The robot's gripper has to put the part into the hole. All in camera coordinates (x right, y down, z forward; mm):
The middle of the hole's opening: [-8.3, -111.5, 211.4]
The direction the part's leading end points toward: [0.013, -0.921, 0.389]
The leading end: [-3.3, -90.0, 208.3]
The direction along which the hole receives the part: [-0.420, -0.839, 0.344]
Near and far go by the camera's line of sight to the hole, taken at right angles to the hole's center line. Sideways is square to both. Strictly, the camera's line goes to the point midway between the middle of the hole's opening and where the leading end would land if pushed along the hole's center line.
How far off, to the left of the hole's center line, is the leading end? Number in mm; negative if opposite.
+6
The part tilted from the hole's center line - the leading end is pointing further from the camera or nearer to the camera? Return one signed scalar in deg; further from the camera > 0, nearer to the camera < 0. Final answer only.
+11
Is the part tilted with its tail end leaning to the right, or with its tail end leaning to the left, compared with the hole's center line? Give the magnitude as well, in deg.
left, 23 deg
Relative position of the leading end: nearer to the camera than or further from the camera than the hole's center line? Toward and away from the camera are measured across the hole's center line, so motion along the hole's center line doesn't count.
further
